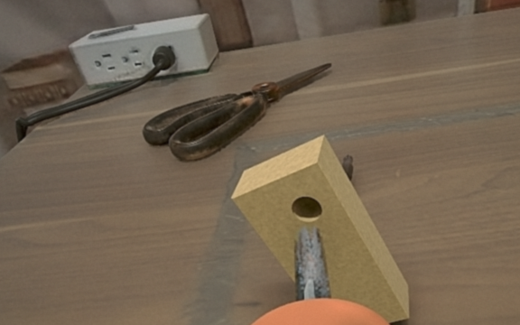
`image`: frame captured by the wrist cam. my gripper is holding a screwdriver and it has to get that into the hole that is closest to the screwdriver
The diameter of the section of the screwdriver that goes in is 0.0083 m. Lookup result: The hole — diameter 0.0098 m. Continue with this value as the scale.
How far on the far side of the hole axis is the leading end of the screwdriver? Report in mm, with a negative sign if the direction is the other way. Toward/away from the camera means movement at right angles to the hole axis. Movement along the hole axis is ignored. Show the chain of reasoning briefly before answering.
Leading end at [308, 238], hole at [306, 209]
Gap along the axis ≈ 17.2 mm
Pushed straight in, it lands at [316, 204]
Its miss has a component of 7.4 px nearer to the camera
Scale that way ≈ 2.57 px/mm
Offset = 7.4 / 2.57 = 2.9 mm
Final answer: -2.9
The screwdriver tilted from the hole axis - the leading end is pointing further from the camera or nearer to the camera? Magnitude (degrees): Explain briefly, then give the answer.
If it were straight, the screwdriver would be seen about 40° from end-on
It's seen about 29° from end-on
Its rear end leans 40 - 29 = 11° nearer to the camera, so its leading end points further from the camera
Final answer: further, 11°
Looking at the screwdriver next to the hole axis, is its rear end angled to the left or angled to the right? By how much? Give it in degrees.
right, 8°
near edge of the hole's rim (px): [309, 197]
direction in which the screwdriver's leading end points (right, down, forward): [-0.05, -0.51, 0.86]
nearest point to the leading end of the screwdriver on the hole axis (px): [298, 243]
